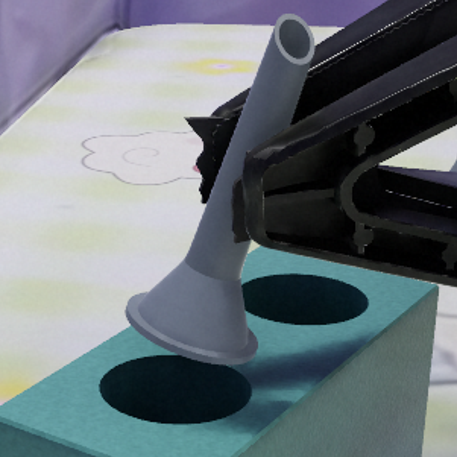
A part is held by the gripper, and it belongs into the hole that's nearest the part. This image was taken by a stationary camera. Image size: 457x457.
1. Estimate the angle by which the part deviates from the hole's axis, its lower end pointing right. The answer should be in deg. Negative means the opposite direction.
-16.7

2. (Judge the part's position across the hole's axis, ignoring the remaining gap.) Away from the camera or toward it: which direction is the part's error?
Toward the camera.

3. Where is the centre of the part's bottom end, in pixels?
x=190, y=330

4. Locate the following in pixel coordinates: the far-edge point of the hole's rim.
x=176, y=354

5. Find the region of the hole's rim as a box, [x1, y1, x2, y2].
[99, 354, 251, 424]

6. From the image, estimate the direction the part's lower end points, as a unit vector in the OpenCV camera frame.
[-0.25, 0.89, 0.39]

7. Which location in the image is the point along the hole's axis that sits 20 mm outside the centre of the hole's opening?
x=177, y=267

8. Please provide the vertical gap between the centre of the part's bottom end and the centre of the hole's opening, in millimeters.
10

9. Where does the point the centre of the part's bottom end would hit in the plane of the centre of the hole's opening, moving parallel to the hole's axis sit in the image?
x=188, y=390

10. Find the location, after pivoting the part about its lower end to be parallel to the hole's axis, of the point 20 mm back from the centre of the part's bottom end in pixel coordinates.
x=193, y=203
